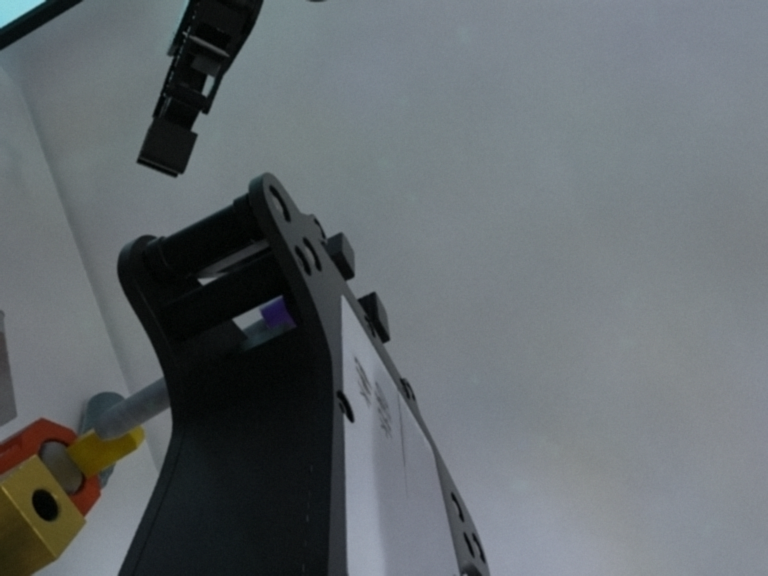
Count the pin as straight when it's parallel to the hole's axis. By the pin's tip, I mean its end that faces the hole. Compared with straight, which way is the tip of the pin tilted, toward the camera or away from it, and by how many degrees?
Toward the camera, 7.3°

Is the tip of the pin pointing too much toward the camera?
Yes

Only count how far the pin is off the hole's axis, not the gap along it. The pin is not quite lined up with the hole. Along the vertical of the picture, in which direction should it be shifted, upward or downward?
Downward
